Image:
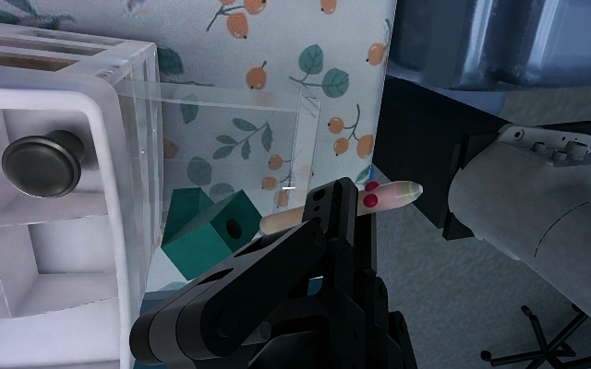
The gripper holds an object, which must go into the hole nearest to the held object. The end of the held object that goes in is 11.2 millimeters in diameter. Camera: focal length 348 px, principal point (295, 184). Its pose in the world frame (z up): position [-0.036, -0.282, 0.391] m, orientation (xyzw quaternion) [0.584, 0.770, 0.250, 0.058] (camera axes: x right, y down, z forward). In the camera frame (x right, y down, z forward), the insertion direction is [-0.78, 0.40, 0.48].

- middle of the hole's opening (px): (234, 228)
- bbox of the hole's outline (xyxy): [225, 218, 241, 239]
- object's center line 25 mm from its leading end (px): (296, 218)
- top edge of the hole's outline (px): (229, 218)
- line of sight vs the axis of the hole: 49°
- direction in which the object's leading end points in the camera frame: [-0.77, 0.24, 0.59]
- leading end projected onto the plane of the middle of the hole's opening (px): (243, 234)
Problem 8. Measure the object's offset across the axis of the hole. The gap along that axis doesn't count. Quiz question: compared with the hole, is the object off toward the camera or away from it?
Away from it
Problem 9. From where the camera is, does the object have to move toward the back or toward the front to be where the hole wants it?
front
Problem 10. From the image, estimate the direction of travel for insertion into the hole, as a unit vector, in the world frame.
[0.77, -0.50, -0.39]
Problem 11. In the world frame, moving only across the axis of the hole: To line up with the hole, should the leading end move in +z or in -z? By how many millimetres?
1.1 mm +z
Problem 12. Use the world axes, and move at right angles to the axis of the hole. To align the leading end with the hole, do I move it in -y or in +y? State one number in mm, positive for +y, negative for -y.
-6.8
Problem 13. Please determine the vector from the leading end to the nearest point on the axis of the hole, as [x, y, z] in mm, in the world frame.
[-3.8, -6.8, 1.1]
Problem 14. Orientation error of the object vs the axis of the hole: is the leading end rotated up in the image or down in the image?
up
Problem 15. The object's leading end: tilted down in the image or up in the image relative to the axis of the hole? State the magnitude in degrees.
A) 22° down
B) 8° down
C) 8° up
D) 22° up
C
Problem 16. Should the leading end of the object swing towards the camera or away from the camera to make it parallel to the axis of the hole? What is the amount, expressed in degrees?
7° towards
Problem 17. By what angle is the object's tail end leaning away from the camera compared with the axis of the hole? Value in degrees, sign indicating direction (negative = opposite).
-7
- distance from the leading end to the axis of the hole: 7.8 mm
